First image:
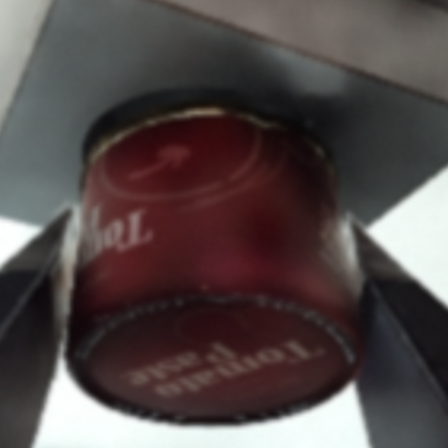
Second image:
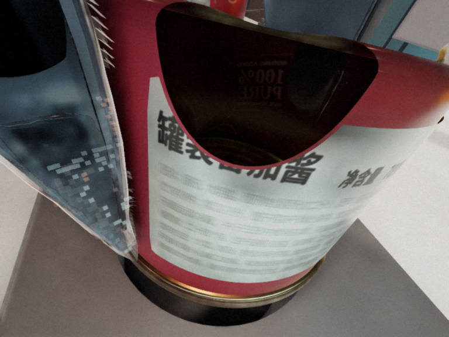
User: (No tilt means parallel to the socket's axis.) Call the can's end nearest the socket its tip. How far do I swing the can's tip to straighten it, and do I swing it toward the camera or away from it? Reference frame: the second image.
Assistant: 7°, away from the camera
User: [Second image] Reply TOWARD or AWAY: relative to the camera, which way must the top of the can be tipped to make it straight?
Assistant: TOWARD
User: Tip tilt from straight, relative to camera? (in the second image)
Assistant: 7° toward the camera.
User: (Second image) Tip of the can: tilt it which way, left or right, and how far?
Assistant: 3° to the left
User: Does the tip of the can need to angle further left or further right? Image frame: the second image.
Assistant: Further left
